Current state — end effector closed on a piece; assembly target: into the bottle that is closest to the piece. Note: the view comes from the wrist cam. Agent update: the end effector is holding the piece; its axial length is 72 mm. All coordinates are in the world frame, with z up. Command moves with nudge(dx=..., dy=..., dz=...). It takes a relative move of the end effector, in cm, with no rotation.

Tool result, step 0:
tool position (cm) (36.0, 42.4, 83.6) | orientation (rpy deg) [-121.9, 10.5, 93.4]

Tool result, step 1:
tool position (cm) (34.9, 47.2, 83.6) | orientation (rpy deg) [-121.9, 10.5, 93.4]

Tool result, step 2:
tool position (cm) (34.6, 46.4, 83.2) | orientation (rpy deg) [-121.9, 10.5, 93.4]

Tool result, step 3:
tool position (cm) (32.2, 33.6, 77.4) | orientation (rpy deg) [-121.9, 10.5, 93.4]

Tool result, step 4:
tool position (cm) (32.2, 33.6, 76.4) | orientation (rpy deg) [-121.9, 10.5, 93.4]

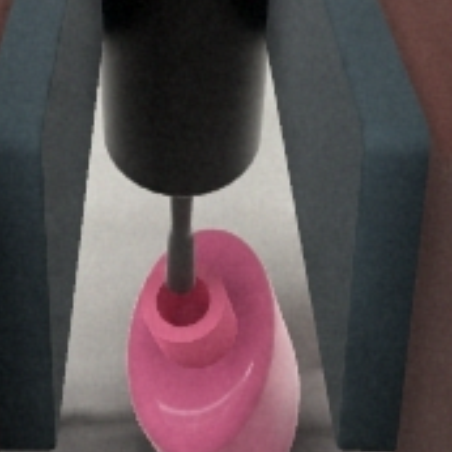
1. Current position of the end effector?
(32.2, 33.6, 76.4)

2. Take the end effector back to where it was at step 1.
nudge(dx=2.7, dy=13.6, dz=7.2)
